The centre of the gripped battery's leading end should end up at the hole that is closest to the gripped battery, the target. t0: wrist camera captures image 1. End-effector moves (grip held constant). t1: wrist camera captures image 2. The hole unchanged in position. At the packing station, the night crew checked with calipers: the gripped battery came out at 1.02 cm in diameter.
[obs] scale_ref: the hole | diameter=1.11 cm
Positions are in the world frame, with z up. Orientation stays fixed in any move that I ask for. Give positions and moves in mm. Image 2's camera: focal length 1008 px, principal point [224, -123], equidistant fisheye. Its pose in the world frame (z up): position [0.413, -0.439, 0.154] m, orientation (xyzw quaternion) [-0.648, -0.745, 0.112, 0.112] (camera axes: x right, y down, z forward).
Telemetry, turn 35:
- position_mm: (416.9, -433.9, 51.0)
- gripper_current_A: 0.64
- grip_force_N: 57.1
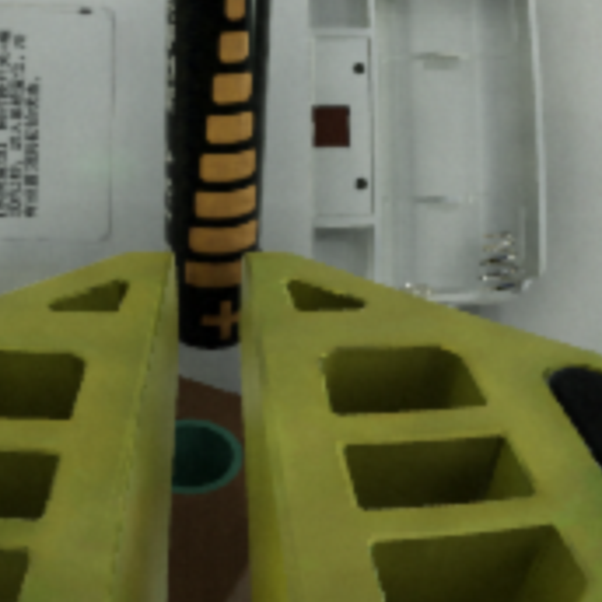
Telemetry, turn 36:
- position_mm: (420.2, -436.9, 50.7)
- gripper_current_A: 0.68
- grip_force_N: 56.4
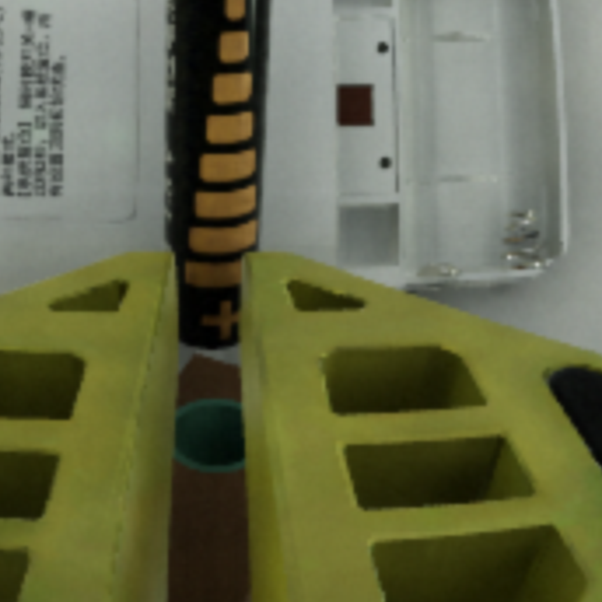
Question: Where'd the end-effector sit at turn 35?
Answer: (416.9, -433.9, 51.0)
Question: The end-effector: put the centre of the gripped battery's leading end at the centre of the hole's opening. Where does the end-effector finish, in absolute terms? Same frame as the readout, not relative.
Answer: (434.7, -434.0, 38.0)
